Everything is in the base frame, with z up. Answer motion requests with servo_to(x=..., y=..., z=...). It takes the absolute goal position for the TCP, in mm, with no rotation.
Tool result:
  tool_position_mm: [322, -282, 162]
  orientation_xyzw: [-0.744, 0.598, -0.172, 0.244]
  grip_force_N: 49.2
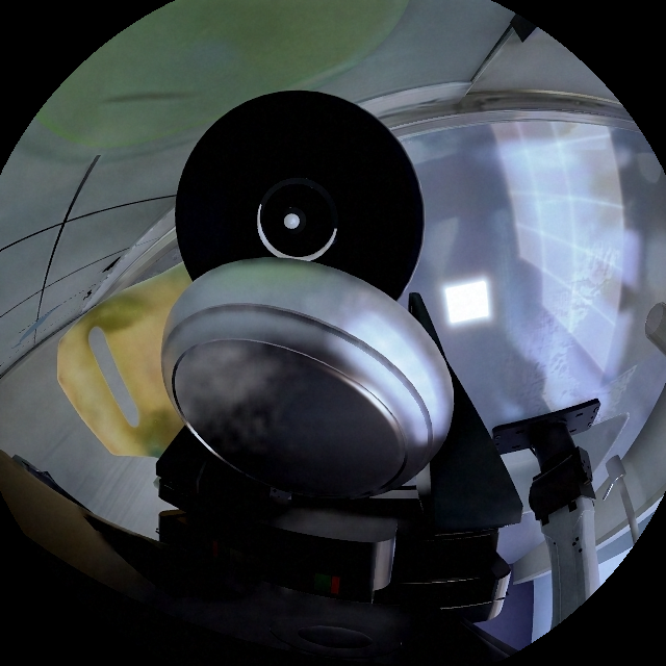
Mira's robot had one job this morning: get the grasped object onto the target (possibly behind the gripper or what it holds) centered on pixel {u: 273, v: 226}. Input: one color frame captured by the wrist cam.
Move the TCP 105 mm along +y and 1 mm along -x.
servo_to(x=321, y=-177, z=162)
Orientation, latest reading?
[-0.744, 0.598, -0.172, 0.244]
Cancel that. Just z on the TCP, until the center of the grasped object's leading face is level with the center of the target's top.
servo_to(x=322, y=-282, z=144)
